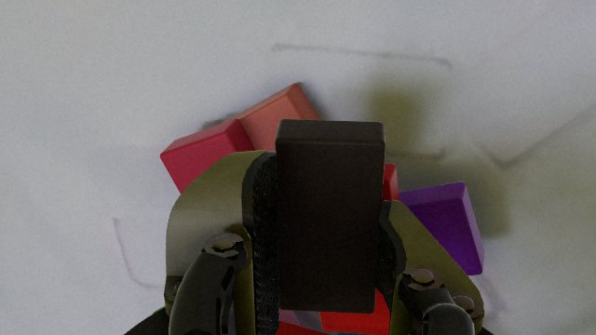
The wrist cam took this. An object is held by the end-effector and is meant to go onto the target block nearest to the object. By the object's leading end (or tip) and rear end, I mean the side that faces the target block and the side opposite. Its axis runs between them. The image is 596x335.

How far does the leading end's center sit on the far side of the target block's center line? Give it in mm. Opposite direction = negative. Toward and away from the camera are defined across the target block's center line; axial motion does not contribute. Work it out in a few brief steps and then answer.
Leading end at [329, 208], target block at [352, 262]
Gap along the axis ≈ 7.6 mm
Pushed straight on, it lands at [335, 196]
Its miss has a component of 53.6 px to the near side
Scale that way ≈ 2.59 px/mm
Offset = 53.6 / 2.59 = 20.7 mm
Final answer: -20.7

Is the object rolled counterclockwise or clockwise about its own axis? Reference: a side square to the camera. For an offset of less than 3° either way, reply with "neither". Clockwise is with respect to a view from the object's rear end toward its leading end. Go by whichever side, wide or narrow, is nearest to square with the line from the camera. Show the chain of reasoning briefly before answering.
Across its leading end, its midline runs from [280, 206] to [378, 210]
Square to the camera, that would run from [280, 205] to [378, 211]
So it's rolled about 2° counterclockwise
Final answer: neither

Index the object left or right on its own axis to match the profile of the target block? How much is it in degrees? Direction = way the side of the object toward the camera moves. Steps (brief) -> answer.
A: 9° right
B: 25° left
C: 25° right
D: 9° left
Across its leading end, its midline runs from [280, 206] to [378, 210]
Matched to the target block, that would run from [281, 213] to [378, 203]
So it's rolled about 9° right
Final answer: D

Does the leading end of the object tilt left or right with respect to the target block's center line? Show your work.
Leading end at [329, 208]
10 mm back along its center line: [328, 227]
If it were straight, that would be at [320, 226]
The difference has a component of 7.5 px right
At about 3.48 px/mm, that's 7.5 / 3.48 = 2.2 mm
Its rear end leans asin(2.2 / 10) = 13° that way, so its leading end points left
Final answer: left
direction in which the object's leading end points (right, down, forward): [0.07, -0.50, 0.86]
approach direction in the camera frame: [0.29, -0.46, 0.84]
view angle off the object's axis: 33°
